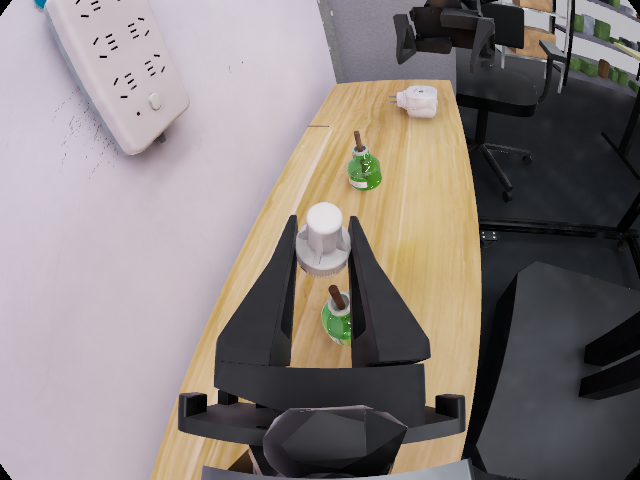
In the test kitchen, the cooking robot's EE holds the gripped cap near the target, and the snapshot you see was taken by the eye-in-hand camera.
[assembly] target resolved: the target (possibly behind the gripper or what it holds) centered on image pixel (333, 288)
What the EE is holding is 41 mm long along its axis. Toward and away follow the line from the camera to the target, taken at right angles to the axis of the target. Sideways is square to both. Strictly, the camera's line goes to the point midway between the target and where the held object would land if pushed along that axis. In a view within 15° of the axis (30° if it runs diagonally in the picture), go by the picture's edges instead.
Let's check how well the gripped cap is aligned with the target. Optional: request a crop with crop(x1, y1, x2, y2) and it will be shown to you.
crop(270, 190, 400, 320)
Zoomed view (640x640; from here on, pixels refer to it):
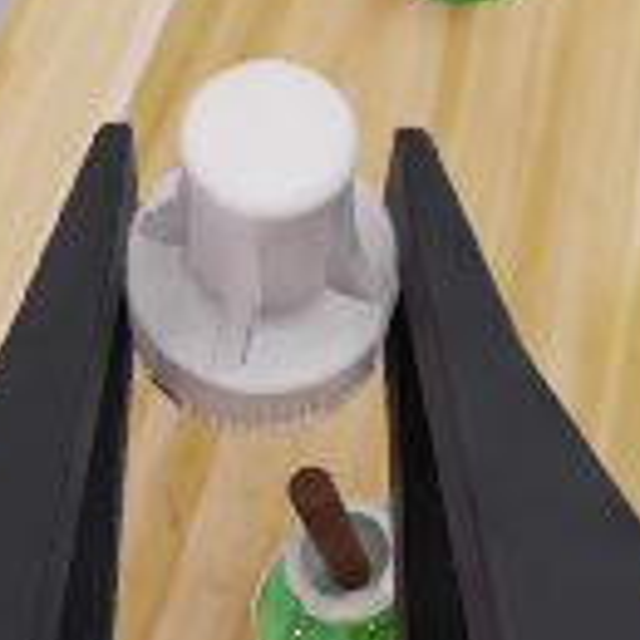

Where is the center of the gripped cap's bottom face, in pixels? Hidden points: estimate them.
x=259, y=306

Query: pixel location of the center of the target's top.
x=310, y=486

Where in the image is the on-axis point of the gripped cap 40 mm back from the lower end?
x=269, y=136

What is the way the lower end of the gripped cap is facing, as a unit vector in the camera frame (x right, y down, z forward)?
[-0.01, 0.40, 0.92]

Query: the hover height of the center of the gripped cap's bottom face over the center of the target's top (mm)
54.5 mm

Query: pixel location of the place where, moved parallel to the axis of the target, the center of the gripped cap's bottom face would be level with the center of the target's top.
x=351, y=512

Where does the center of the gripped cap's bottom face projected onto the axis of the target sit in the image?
x=208, y=278

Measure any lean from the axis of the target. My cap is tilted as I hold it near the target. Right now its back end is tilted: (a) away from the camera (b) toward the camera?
b

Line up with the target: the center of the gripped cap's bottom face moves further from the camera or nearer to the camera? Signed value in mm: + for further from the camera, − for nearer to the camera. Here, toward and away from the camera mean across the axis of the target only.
6.8

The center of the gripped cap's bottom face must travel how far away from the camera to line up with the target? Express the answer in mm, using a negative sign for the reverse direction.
6.8

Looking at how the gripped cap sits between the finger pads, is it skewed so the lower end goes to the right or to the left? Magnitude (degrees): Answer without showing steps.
0°

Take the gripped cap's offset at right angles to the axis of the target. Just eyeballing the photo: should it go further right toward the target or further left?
It should go further left.

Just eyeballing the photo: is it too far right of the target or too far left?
It's too far right.

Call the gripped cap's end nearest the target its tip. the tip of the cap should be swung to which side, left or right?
right
